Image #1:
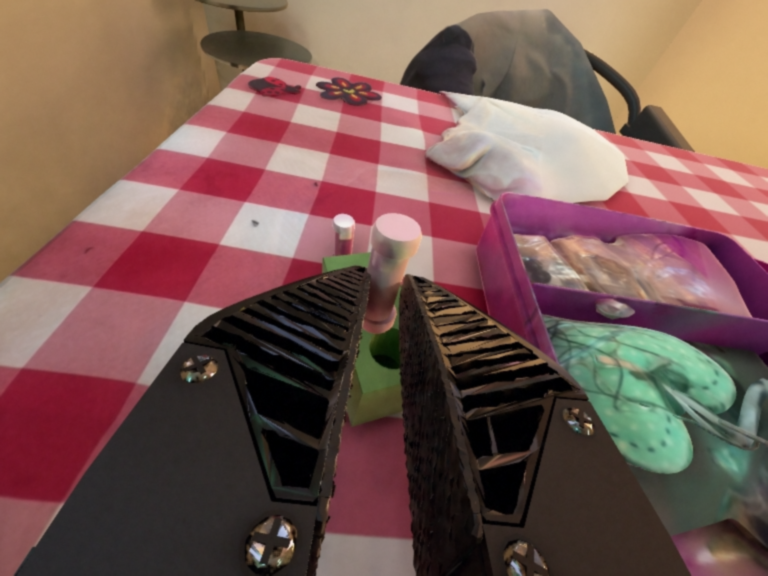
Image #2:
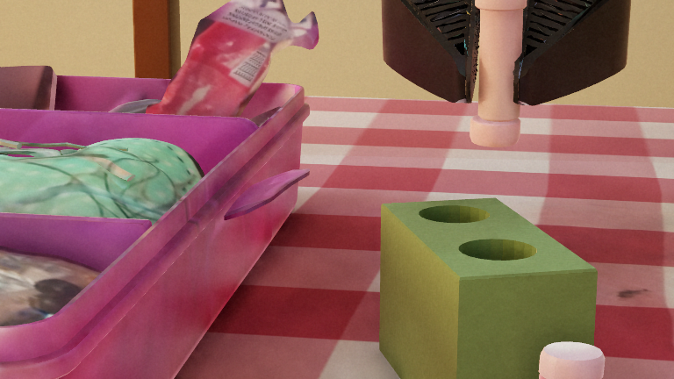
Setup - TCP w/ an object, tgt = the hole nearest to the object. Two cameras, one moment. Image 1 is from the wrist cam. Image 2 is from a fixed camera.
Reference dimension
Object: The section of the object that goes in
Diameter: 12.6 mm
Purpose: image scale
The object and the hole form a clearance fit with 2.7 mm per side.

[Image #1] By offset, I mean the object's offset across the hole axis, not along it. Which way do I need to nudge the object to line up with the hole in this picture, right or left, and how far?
Right, 9 mm
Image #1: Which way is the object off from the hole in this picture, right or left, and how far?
Left, 9 mm
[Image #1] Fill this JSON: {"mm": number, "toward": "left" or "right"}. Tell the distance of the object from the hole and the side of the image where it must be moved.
{"mm": 9, "toward": "right"}
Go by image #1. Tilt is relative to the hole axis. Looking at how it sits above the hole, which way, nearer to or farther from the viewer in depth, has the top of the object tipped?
Away from the viewer
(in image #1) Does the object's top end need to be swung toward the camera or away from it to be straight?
The top end needs to be swung toward the camera.
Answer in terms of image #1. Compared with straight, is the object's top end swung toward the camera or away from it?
The top end is swung away from the camera.
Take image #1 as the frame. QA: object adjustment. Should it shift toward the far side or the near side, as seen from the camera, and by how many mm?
Far side, 3 mm
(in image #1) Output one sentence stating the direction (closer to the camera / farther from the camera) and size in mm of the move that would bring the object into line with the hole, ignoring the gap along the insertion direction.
Move it 3 mm farther from the camera.
